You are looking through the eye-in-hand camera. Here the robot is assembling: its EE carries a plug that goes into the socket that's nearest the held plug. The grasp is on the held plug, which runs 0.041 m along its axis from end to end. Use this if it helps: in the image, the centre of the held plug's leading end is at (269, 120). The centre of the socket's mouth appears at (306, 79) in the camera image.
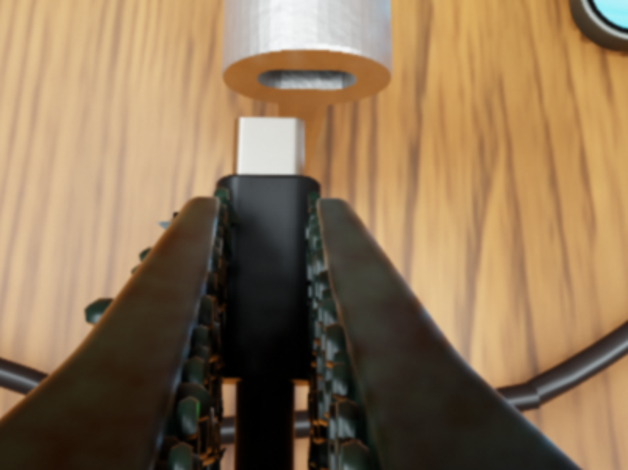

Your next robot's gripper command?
Tilt the plug's tail end 4° away from the camera, pivoting on its leading end. Shift the plug 4.5 mm right and 7.3 mm away from the camera. Then push it straight in.
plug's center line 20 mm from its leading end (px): (266, 294)
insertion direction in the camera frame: [0.02, -0.92, 0.39]
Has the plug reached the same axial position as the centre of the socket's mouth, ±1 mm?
no
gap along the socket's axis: 7.8 mm
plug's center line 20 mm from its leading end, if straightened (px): (266, 296)
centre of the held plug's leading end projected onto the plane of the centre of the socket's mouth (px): (270, 59)
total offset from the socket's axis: 8.6 mm
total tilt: 4°
